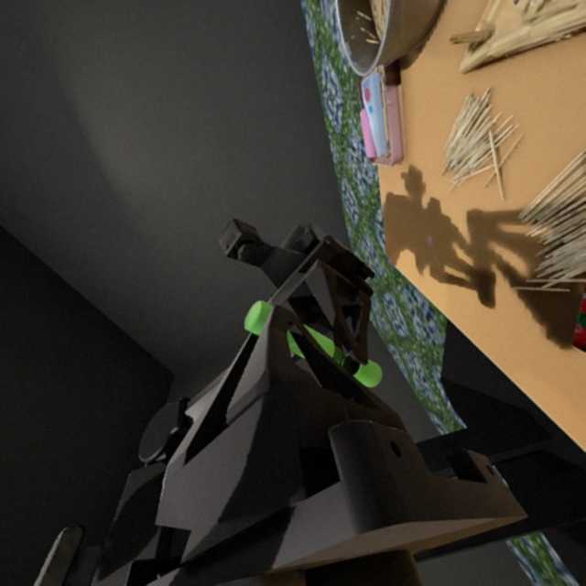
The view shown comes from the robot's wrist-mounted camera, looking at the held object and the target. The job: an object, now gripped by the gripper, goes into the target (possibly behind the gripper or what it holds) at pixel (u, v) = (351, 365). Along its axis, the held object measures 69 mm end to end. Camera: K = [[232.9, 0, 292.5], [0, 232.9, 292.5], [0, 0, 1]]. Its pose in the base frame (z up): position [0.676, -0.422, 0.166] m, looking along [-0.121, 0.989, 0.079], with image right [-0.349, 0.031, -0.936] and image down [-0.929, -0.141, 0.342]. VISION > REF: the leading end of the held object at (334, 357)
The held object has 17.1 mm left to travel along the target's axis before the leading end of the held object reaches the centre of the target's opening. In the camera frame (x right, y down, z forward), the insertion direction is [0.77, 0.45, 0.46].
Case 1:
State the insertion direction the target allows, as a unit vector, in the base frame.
[-0.74, 0.41, -0.53]

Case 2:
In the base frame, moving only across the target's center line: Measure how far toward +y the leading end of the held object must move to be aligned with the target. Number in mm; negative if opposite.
0

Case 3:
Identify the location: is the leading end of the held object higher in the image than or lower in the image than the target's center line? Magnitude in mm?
0 mm

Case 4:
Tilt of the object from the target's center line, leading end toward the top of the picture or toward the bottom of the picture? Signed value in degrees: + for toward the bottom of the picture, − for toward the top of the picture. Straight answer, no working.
+2.0

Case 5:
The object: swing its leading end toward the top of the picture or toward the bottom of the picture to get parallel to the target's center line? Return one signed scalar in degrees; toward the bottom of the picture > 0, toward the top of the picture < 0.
-2.0

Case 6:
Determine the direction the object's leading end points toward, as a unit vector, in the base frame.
[-0.77, 0.37, -0.52]

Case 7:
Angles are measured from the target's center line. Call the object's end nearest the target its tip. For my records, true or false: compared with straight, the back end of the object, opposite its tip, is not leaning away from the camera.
False

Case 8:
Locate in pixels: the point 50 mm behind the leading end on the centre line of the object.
(278, 327)

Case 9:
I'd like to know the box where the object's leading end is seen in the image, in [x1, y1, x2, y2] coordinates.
[327, 347, 342, 368]

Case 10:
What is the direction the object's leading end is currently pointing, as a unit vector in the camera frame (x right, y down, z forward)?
[0.77, 0.49, 0.42]

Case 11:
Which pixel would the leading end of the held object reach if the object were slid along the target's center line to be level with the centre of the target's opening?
(350, 365)
